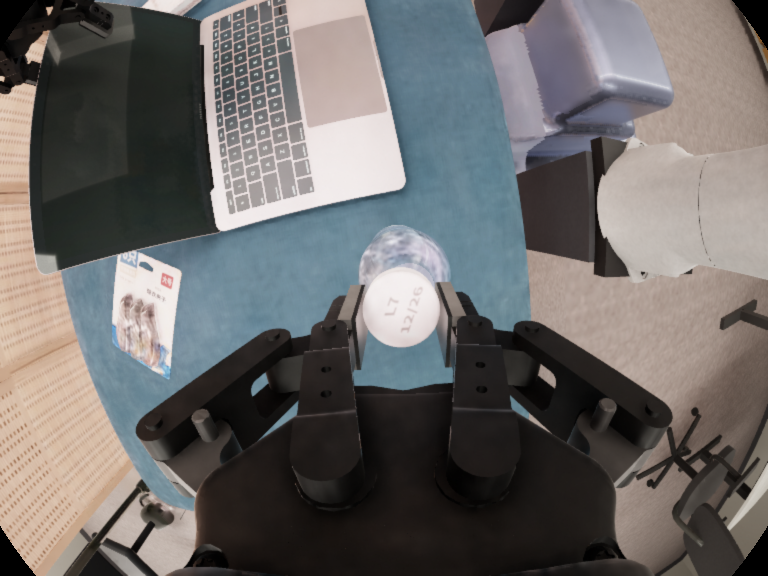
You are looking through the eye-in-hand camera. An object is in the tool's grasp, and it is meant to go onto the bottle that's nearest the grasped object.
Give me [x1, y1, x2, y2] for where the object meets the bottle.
[330, 240, 460, 370]
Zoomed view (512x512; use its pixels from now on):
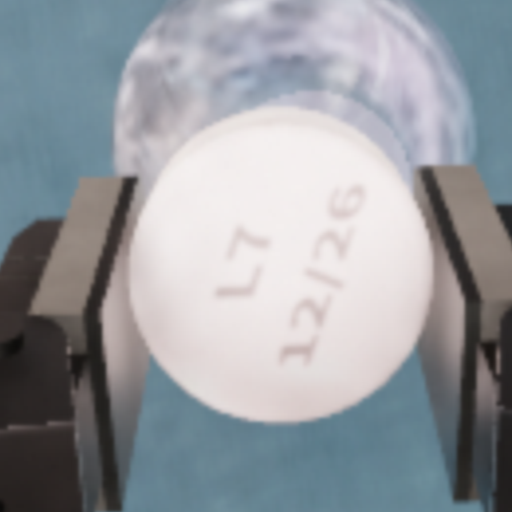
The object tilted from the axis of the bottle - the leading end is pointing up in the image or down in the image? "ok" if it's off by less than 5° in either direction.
ok
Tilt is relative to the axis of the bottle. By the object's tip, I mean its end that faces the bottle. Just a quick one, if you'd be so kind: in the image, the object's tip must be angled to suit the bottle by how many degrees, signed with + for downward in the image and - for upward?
-4°
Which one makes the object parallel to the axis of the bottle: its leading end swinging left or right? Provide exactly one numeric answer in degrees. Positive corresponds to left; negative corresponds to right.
2
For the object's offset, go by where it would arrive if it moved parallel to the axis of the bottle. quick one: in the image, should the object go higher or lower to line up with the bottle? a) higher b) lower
a
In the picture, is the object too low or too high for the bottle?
It's too low in the picture.
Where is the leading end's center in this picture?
(279, 245)
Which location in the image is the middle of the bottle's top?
(310, 192)
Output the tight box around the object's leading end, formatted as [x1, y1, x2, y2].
[142, 107, 417, 377]
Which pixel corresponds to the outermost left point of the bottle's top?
(207, 192)
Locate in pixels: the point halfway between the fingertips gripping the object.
(280, 269)
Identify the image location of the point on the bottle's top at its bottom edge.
(309, 292)
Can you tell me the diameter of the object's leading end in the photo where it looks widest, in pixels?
276 px
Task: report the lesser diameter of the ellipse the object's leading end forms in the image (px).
270 px
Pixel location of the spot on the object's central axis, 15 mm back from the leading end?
(282, 271)
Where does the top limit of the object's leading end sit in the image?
(281, 106)
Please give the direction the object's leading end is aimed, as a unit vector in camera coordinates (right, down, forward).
[0.04, -0.13, 0.99]
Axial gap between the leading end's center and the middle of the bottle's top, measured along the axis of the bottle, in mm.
Hard to tell from nearly end-on: probably 11 to 27 mm. A look from the side would settle it.
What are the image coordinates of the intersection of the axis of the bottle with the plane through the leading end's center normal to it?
(320, 218)
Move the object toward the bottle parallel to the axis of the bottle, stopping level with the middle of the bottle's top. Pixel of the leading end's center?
(273, 217)
